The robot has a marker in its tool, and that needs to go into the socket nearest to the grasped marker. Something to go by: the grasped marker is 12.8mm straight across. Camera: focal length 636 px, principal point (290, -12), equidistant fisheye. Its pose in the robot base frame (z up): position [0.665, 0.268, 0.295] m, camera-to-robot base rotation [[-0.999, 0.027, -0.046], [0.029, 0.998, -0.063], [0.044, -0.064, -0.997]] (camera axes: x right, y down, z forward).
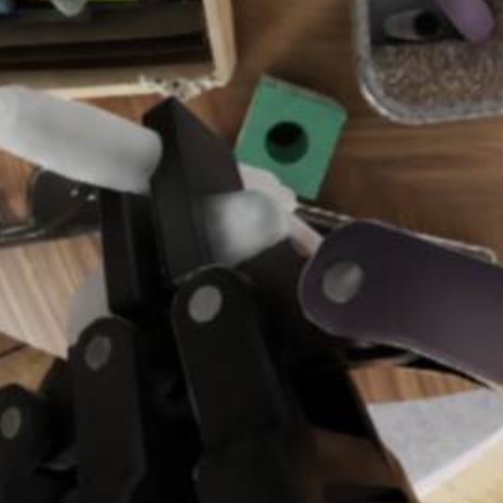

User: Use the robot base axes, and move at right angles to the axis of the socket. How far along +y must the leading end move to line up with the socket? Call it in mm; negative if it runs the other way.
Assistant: -4.8
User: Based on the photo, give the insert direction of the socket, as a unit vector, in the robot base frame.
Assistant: [0.00, 0.00, -1.00]
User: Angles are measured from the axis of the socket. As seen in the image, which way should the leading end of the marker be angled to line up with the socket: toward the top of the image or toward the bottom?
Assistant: top
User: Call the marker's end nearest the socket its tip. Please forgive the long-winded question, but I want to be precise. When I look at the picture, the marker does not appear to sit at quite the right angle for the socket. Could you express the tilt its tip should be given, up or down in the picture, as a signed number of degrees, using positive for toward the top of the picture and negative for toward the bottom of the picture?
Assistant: +20.1°
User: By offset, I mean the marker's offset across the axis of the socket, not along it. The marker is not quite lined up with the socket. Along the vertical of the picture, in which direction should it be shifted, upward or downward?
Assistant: Upward
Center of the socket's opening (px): (286, 142)
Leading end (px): (294, 205)
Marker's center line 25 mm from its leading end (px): (258, 195)
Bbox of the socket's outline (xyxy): [264, 121, 308, 164]
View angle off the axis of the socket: 10.4 deg
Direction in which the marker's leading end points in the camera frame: [0.35, 0.40, 0.85]
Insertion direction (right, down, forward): [-0.04, 0.06, 1.00]
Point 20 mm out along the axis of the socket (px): (288, 152)
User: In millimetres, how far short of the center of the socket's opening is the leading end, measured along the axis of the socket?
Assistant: Can't tell exactly when looking along the axis: probably 61 to 87 mm. A look from the side would settle it.
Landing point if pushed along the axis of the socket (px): (285, 155)
